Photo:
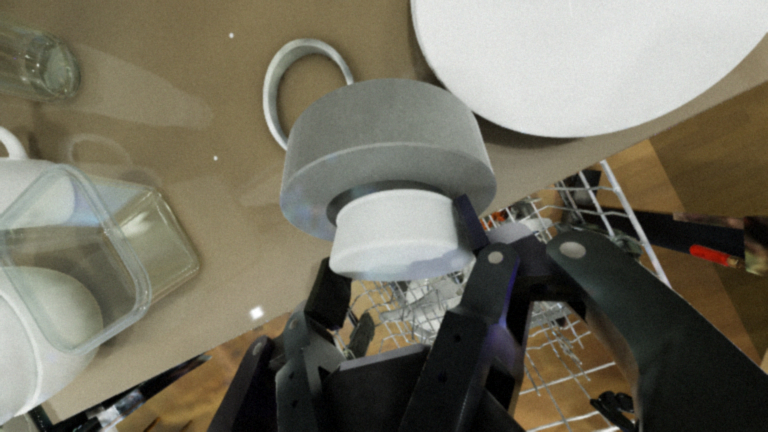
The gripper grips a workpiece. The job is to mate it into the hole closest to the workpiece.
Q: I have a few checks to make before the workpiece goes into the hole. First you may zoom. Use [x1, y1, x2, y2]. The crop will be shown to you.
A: [260, 70, 550, 360]
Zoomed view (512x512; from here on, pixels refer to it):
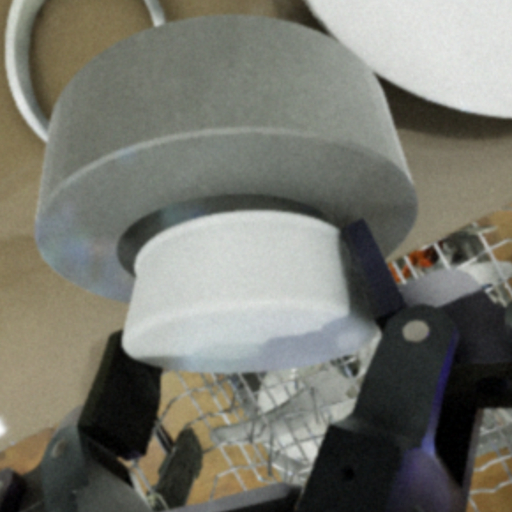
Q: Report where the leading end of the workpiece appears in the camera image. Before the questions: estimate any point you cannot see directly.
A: [242, 262]
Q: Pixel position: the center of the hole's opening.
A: [227, 255]
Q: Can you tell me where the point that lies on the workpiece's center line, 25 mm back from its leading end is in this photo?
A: [248, 338]
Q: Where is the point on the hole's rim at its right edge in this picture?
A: [335, 245]
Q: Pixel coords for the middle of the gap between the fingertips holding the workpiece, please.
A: [239, 282]
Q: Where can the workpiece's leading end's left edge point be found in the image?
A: [142, 269]
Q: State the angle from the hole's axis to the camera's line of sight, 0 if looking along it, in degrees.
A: 64.4 degrees
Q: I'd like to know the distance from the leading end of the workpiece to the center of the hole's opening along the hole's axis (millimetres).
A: 5 mm
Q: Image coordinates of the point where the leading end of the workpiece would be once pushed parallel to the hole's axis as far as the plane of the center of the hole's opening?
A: [241, 249]
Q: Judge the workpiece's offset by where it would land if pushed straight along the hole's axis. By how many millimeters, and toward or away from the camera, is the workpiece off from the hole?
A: 4 mm toward the camera.
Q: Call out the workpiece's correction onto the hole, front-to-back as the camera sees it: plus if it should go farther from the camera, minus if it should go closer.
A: +4 mm
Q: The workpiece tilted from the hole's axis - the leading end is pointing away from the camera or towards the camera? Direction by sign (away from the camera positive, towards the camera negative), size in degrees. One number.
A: 1.4
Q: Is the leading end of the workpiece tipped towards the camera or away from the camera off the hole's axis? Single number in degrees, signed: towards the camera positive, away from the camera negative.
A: -1.4
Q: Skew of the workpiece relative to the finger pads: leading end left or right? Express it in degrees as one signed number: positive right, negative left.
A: 10.2
